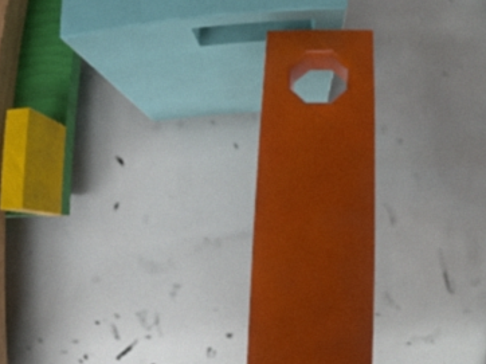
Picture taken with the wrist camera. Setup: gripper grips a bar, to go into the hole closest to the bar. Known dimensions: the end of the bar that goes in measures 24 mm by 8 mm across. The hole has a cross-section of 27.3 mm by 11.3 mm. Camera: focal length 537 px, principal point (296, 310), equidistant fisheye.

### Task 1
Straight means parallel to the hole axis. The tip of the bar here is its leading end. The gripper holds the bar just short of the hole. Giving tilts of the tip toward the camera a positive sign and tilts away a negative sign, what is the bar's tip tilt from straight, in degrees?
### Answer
-12°

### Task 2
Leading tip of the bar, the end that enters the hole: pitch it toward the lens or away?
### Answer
Toward the lens

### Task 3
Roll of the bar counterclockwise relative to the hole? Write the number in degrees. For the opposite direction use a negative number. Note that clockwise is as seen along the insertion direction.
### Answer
5

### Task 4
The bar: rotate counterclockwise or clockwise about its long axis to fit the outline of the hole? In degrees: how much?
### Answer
clockwise, 5°

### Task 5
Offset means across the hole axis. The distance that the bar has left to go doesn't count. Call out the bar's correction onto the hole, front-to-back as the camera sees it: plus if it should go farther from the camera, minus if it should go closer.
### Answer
-2 mm

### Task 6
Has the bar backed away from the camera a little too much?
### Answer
Yes

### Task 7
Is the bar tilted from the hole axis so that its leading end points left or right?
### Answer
right

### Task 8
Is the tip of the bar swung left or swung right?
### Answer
It's swung right.

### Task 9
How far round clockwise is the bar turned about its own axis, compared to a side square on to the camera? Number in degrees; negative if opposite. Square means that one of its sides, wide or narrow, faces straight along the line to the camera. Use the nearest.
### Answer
-4

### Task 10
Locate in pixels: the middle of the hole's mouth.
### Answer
(254, 32)

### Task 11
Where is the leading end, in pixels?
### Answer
(320, 38)

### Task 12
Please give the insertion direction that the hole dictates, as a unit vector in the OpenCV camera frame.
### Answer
[-0.06, -0.99, -0.11]

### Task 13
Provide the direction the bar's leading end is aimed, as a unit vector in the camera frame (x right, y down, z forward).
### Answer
[0.04, -0.99, 0.11]

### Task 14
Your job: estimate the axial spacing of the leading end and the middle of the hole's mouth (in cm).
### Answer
0.2 cm

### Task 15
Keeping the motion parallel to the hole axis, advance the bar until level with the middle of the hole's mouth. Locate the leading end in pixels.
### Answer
(320, 31)

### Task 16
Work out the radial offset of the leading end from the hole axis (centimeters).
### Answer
1.5 cm
